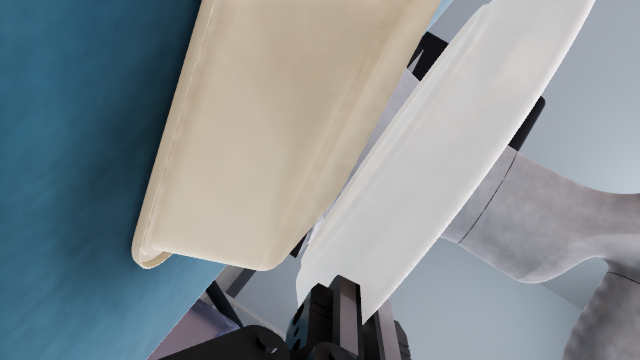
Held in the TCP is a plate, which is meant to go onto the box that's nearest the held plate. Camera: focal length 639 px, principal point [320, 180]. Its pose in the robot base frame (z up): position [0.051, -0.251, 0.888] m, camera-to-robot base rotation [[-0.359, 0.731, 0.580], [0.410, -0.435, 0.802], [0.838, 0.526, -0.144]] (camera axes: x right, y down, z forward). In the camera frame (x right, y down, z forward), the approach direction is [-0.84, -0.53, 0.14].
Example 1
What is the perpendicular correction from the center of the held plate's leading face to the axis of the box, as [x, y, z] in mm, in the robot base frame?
[0.1, -0.4, 0.0]
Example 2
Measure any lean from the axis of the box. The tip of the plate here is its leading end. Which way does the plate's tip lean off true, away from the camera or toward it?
Toward
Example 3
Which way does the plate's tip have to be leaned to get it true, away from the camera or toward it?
Away
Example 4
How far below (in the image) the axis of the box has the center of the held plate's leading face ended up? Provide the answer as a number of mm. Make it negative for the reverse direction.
-0.3
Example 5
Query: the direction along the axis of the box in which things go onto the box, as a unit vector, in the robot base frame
[0.00, 0.00, -1.00]
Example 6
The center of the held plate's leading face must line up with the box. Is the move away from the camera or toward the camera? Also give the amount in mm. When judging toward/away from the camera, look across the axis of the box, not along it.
Hard to tell from this view: somewhere between 11.0 mm toward and 3.0 mm away. I'd look again from closer, or from another side.
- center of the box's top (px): [364, 122]
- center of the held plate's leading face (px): [388, 136]
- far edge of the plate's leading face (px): [383, 132]
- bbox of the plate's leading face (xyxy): [298, 1, 486, 264]
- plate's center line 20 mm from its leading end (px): [428, 164]
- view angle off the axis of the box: 82°
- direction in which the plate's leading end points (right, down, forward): [-0.82, -0.57, 0.00]
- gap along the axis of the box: 11.2 mm
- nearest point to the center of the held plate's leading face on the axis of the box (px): [387, 137]
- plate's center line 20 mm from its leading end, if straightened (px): [430, 161]
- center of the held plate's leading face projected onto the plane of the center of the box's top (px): [364, 122]
